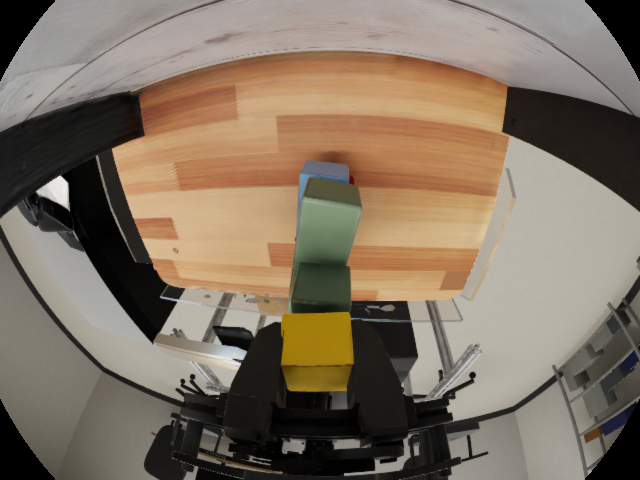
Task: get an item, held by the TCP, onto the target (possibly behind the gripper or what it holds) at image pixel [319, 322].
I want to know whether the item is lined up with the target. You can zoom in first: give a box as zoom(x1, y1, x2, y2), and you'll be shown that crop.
zoom(260, 280, 380, 400)
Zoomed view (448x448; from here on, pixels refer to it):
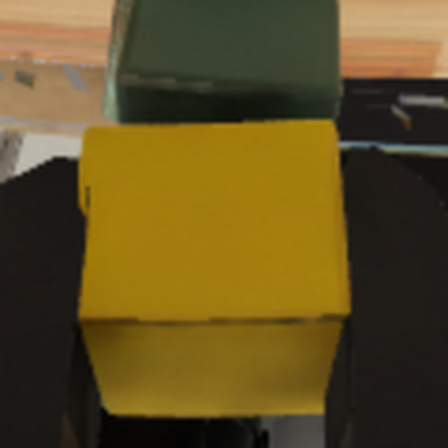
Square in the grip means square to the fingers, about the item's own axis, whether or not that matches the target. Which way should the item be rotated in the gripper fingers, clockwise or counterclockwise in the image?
Clockwise
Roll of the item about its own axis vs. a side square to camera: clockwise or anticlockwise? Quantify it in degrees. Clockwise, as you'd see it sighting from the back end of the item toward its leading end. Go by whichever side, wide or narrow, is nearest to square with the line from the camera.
Anticlockwise, 4.9°
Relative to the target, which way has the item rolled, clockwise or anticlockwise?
Anticlockwise
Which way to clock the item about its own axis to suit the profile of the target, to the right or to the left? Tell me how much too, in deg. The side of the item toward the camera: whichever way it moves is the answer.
Right, 6.5°
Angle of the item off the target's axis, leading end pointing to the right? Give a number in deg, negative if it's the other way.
-3.9
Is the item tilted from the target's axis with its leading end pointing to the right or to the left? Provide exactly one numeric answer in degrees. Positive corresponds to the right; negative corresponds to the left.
-3.9
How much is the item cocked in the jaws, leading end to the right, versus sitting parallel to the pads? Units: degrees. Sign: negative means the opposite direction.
-0.1
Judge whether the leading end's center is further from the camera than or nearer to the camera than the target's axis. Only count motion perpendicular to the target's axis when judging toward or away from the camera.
Nearer
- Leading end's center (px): (217, 189)
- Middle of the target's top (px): (222, 158)
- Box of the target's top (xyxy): [112, 75, 343, 225]
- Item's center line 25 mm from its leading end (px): (213, 366)
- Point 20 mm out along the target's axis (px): (208, 287)
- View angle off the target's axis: 53.8°
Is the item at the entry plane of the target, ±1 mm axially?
No
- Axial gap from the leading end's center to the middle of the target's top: 6.5 mm
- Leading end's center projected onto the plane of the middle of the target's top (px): (221, 150)
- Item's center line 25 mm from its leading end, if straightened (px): (198, 365)
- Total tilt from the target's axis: 3.9°
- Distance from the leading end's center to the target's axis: 2.0 mm
